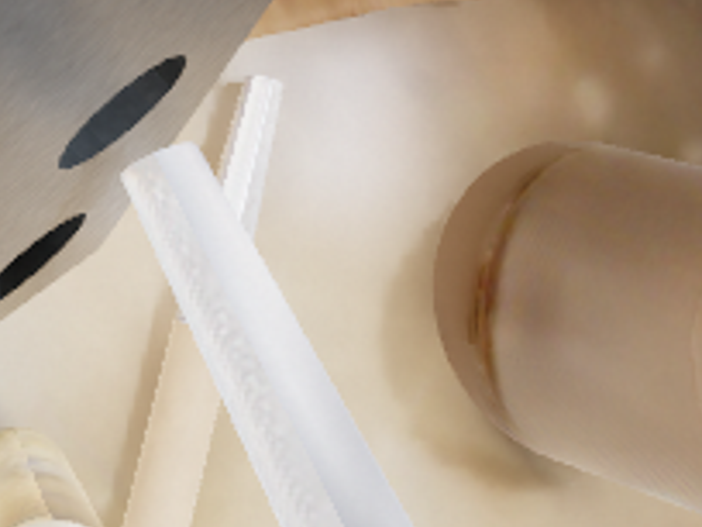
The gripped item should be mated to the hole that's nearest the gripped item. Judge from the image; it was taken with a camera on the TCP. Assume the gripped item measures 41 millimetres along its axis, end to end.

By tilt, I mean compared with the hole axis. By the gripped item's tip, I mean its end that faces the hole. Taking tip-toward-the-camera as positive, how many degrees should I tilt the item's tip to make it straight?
8.2 degrees
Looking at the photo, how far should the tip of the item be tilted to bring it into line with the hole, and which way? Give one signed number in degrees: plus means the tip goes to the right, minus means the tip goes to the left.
-15.0°
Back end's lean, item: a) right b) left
b
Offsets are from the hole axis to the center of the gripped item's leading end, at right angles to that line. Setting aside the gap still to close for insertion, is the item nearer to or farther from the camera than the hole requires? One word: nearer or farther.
farther
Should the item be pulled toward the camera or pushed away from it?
pulled
